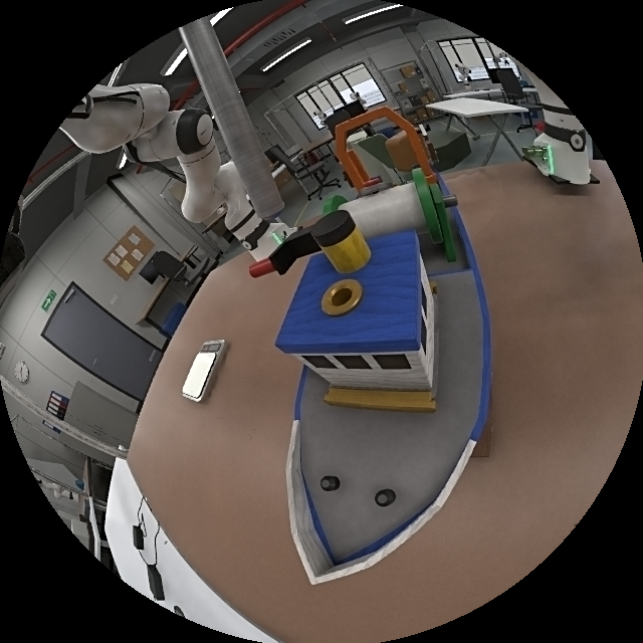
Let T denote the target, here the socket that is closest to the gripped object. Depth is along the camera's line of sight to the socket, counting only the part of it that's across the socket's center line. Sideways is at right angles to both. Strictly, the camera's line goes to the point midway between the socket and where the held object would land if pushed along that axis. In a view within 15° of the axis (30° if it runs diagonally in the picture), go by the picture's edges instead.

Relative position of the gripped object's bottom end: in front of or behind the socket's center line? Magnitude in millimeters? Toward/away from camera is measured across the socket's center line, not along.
1 mm behind

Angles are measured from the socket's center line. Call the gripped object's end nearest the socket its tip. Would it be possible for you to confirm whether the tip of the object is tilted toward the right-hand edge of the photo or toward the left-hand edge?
It is tilted toward the left-hand edge.

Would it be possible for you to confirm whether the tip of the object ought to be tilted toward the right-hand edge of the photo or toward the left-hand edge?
It ought to be tilted toward the right-hand edge.

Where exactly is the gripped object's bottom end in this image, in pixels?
(273, 216)

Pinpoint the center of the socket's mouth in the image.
(340, 295)

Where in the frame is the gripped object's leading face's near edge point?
(275, 219)

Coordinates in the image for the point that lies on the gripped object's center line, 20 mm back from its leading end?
(246, 153)

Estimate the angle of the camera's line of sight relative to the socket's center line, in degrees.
51

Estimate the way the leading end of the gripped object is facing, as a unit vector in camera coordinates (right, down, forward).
[0.26, 0.64, 0.72]

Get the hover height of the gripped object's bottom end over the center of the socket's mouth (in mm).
37

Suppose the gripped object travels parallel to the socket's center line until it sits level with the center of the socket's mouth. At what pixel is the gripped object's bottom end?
(336, 296)

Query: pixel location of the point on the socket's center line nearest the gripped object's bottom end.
(277, 213)

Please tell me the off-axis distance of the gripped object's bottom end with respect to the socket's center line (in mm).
2
